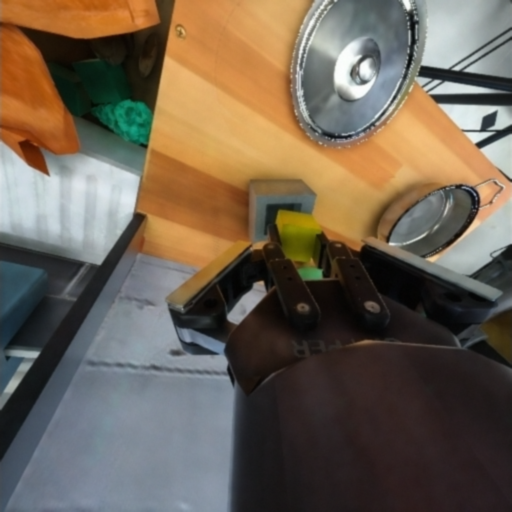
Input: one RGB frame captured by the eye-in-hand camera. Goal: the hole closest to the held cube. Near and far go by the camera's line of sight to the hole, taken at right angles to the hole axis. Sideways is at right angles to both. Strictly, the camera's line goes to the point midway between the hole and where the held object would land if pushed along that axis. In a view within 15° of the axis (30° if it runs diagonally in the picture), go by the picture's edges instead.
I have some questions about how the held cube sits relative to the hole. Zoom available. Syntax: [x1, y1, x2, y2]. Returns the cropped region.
[240, 180, 340, 280]
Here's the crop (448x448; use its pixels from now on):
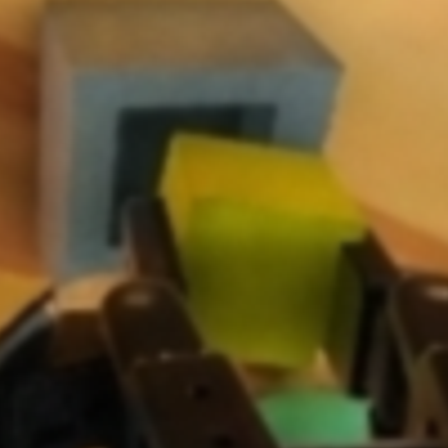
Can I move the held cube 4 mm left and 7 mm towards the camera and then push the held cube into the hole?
No. Swing the held cube's back end 4 degrees right and 8 degrees away from the camera, pivoting on its leading end. Twist it 8 degrees counterclockwise, as seen from its back end. Then make that move, and push it straight in.
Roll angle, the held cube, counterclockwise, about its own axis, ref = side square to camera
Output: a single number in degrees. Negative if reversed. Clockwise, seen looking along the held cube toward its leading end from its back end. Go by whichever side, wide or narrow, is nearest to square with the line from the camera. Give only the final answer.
-33
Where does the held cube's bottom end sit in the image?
(229, 213)
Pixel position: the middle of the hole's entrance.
(189, 179)
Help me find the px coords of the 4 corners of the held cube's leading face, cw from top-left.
(173, 129), (326, 154), (280, 289), (139, 268)
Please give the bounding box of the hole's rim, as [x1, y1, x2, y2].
[107, 103, 278, 248]
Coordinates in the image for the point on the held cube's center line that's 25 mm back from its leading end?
(252, 277)
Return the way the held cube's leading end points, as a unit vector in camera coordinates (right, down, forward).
[-0.01, -0.55, 0.84]
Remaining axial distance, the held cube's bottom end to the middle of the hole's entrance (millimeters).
8 mm
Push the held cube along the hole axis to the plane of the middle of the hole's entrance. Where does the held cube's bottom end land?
(219, 194)
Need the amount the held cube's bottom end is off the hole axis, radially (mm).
7 mm
